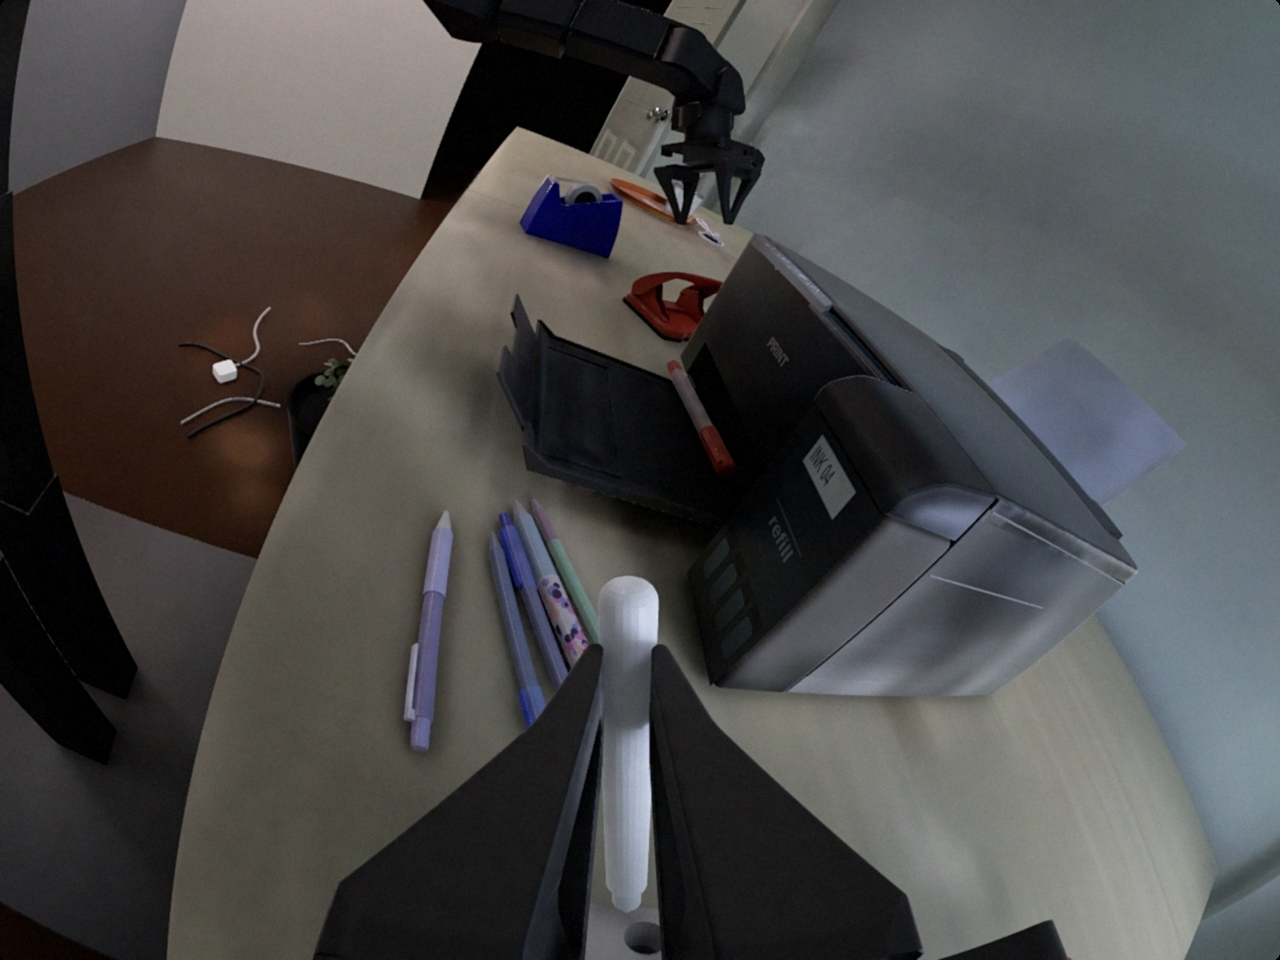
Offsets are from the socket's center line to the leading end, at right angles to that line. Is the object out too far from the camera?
Yes
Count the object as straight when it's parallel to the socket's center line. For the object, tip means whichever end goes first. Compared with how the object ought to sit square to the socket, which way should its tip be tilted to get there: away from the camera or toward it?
Toward it
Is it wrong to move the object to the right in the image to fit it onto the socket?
No
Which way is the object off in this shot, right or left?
It's off to the left.
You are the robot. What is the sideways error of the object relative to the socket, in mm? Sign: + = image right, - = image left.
-7.3 mm
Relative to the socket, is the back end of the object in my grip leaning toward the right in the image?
No
